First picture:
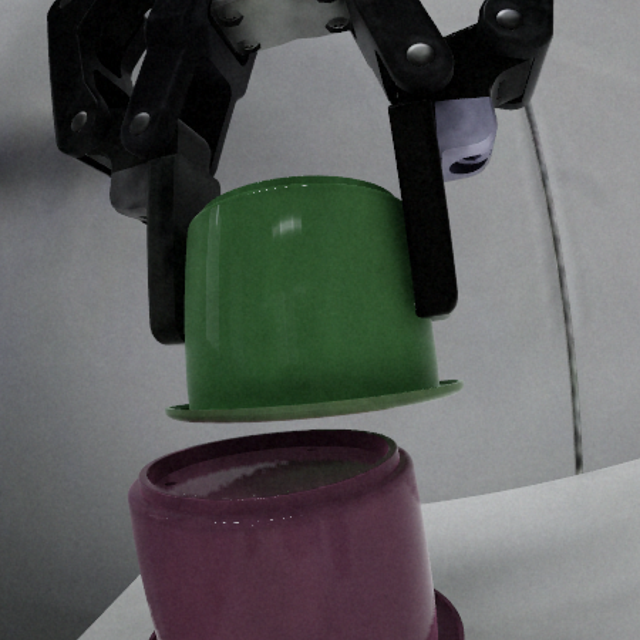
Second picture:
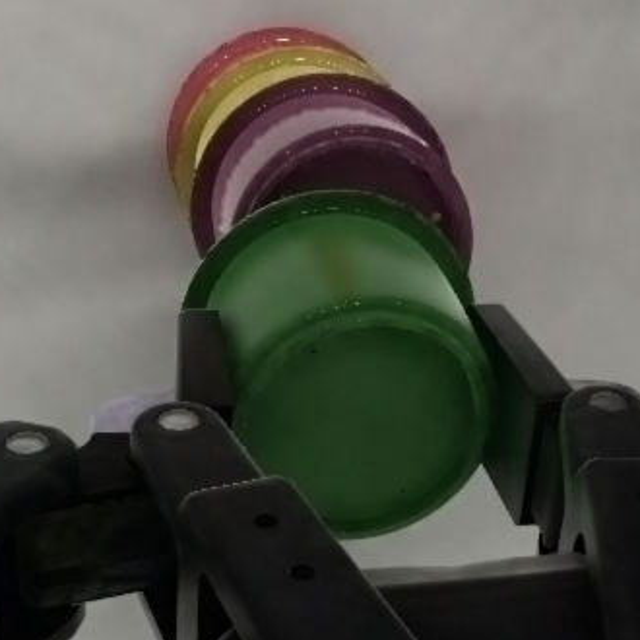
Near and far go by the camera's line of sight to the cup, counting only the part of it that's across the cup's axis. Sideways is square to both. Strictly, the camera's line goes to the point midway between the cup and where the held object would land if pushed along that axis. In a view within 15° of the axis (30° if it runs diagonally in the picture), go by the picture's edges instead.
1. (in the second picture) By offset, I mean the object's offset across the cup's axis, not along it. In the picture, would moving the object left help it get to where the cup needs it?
No
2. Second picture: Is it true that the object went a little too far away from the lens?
Yes
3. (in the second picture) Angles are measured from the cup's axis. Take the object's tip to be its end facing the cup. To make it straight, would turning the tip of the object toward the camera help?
No
